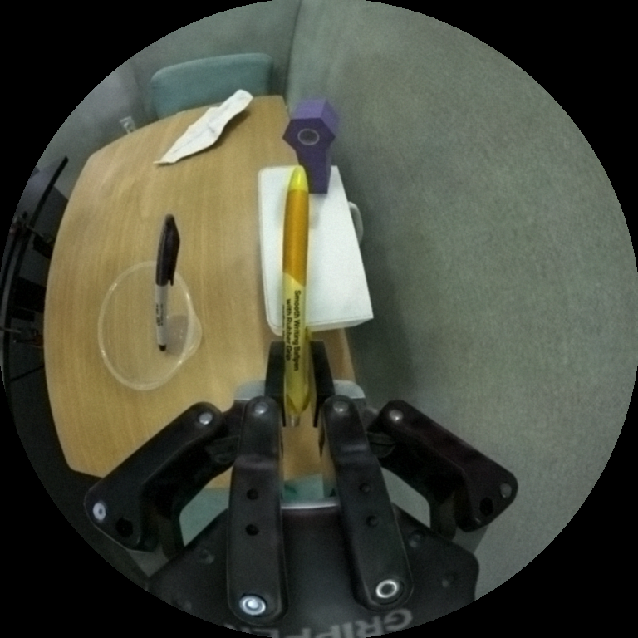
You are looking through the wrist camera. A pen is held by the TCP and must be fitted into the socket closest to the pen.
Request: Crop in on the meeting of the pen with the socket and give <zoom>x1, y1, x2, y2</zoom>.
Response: <zoom>230, 70, 380, 220</zoom>
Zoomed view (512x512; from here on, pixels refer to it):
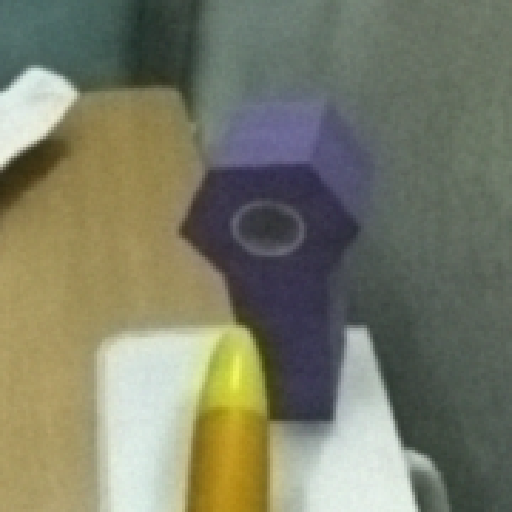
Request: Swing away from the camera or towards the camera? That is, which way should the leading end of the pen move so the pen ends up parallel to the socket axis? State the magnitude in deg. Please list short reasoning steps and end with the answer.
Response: If it were straight, the pen would be seen about 42° from end-on
It's seen about 59° from end-on
Its tail end leans 59 - 42 = 17° away from the camera, so its leading end points towards the camera
Final answer: 17° away
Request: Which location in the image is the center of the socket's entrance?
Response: (268, 229)
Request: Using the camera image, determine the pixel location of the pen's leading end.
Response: (236, 332)
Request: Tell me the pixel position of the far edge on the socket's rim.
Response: (261, 251)
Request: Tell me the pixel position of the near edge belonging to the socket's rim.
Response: (275, 205)
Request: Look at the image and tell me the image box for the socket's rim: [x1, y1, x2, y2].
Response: [236, 204, 300, 252]
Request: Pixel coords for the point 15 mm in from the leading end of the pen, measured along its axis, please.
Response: (232, 416)
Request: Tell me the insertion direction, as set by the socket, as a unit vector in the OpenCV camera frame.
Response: [0.12, -0.98, 0.18]
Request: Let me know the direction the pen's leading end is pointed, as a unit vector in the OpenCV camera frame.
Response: [0.02, -0.99, -0.14]
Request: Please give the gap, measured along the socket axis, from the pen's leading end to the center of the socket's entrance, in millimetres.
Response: 31.6
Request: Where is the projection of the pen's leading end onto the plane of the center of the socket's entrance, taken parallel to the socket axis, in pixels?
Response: (268, 227)
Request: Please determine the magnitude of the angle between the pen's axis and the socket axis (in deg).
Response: 19
